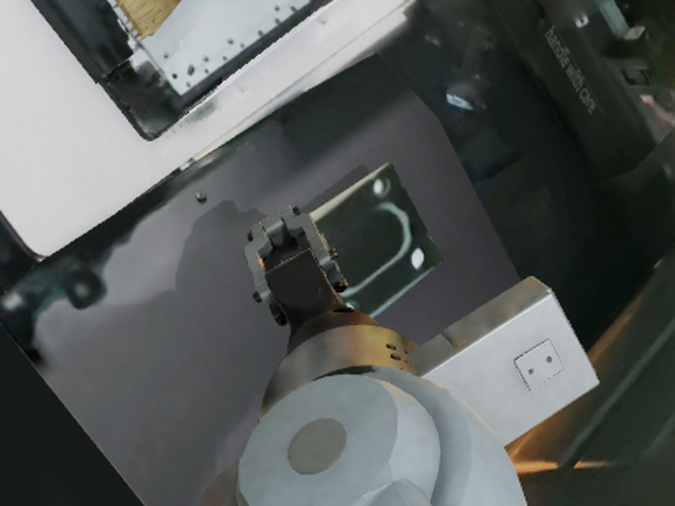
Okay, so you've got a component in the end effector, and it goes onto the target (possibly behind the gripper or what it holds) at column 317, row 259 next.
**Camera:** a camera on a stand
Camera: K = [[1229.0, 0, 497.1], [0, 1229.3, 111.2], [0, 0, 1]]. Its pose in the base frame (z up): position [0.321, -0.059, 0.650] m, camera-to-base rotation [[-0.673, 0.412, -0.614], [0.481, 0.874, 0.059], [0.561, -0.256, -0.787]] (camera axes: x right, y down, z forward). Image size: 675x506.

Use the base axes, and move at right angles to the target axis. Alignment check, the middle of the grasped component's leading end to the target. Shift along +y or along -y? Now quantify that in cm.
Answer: -y, 0.85 cm

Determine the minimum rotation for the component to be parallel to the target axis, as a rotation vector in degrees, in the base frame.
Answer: [9, -10, 0]

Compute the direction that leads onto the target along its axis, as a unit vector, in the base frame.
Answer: [0.00, 0.00, -1.00]

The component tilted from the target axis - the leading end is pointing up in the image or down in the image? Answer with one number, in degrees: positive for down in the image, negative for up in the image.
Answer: -11

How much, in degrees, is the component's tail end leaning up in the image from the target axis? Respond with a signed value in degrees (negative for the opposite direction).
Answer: -11

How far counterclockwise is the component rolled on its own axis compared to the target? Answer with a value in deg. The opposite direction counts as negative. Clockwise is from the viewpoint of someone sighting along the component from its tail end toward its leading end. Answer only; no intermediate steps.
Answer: 4

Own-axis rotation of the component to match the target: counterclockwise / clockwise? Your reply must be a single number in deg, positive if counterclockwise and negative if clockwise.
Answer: -4

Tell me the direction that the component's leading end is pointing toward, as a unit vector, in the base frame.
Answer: [-0.18, -0.16, -0.97]

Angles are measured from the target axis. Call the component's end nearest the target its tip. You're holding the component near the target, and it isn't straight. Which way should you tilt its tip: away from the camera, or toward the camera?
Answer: toward

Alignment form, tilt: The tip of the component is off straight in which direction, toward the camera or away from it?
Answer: The tip is off straight by 8° away from the camera.

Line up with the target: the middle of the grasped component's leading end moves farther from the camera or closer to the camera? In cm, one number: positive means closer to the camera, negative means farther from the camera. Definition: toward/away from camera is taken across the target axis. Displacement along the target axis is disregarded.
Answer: 1.24

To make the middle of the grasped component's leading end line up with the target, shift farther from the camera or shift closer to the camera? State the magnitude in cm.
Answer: Closer, 1.24 cm
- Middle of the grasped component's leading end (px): [352, 258]
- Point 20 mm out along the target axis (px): [333, 254]
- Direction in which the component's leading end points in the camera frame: [-0.50, 0.04, 0.87]
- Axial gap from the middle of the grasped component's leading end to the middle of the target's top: 1.67 cm
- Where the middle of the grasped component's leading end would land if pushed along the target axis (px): [338, 263]
